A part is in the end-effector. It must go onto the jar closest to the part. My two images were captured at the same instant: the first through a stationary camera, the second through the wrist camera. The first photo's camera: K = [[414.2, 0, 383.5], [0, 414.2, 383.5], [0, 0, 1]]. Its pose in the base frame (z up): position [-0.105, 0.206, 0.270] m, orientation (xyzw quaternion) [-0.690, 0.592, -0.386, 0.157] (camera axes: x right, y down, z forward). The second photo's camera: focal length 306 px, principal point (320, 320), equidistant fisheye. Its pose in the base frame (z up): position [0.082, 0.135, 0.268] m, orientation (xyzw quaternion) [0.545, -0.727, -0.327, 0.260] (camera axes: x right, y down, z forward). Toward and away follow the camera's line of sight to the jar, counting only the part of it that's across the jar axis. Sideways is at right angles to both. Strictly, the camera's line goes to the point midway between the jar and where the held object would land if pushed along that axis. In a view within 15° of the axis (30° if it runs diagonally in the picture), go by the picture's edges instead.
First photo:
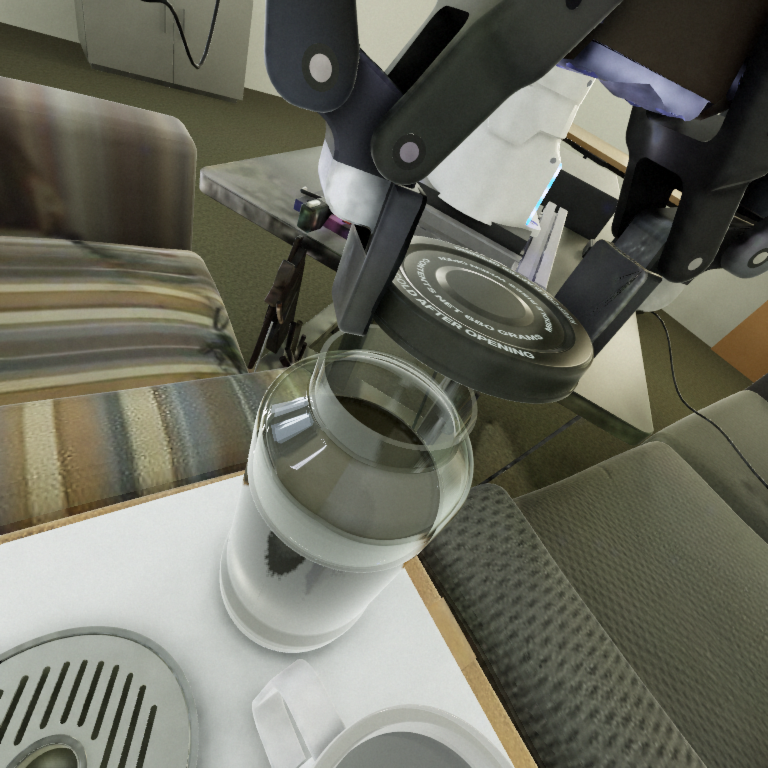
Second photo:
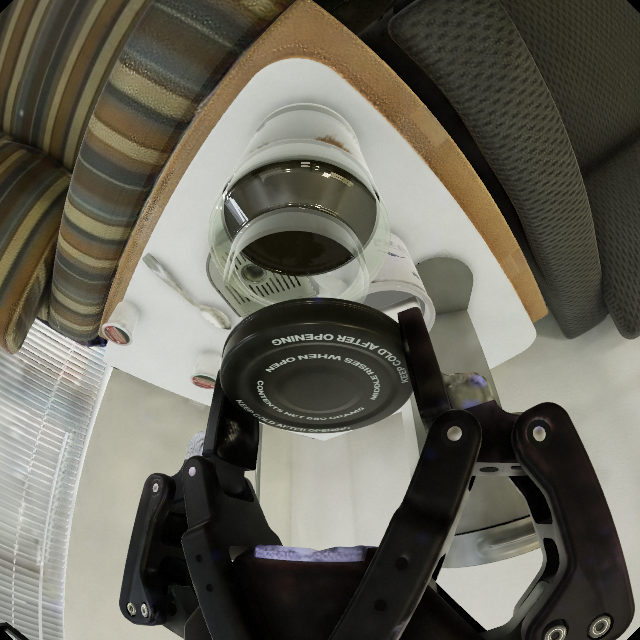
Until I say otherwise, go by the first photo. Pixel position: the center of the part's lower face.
(469, 321)

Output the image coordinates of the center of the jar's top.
(401, 379)

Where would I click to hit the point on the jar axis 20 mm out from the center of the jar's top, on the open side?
(424, 337)

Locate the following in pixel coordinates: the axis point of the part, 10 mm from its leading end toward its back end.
(486, 291)

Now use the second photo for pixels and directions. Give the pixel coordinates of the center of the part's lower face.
(318, 370)

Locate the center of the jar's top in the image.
(296, 288)

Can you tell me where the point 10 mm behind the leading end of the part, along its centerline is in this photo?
(318, 394)

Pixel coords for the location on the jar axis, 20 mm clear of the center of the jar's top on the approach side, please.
(294, 326)

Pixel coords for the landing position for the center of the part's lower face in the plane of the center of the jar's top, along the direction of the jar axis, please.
(317, 298)

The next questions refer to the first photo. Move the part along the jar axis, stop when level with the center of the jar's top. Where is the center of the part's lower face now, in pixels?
(420, 400)

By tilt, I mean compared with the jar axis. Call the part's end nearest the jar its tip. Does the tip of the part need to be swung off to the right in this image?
No.

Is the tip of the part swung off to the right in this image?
Yes.

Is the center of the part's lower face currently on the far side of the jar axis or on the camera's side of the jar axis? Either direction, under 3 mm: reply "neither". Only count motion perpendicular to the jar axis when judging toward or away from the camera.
camera's side

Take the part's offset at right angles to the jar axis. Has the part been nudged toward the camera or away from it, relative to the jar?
Toward it

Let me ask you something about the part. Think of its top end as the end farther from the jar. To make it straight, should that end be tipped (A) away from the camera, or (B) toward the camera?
B

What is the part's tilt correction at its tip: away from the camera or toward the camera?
The tip needs 5° away from the camera.
